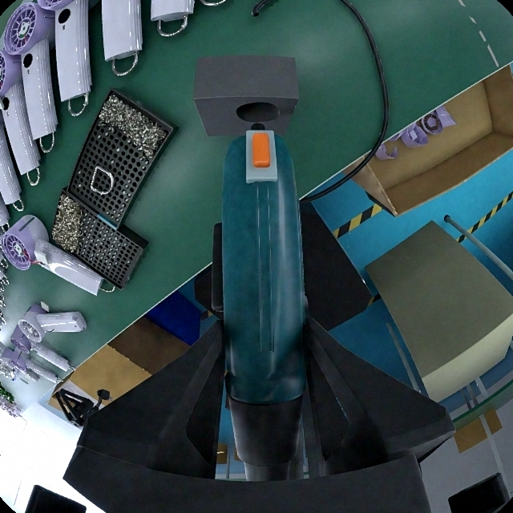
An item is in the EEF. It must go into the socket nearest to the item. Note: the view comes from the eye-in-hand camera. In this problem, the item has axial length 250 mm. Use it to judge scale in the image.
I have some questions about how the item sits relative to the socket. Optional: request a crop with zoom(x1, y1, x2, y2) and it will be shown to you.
zoom(170, 50, 390, 270)
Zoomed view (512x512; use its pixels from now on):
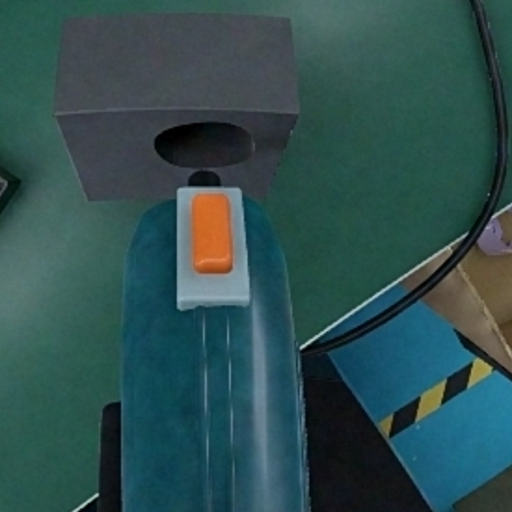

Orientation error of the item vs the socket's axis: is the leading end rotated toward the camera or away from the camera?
Away

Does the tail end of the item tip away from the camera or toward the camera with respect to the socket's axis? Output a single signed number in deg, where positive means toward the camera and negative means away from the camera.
+20

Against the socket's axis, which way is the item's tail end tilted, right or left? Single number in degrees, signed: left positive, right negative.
-1

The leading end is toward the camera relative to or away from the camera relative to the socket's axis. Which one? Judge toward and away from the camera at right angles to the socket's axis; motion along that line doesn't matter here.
Away

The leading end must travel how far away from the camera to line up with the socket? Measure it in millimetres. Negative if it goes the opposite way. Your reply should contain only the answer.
-2

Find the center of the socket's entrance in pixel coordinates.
[204, 146]

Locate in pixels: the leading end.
[204, 180]

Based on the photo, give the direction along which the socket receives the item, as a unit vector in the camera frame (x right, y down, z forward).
[-0.01, -1.00, -0.08]

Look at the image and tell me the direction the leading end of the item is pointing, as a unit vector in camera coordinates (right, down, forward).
[-0.02, -0.96, 0.27]

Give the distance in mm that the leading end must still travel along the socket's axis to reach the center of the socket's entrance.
10 mm

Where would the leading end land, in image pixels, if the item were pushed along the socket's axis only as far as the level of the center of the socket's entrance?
[203, 149]

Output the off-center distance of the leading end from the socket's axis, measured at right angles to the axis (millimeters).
2 mm
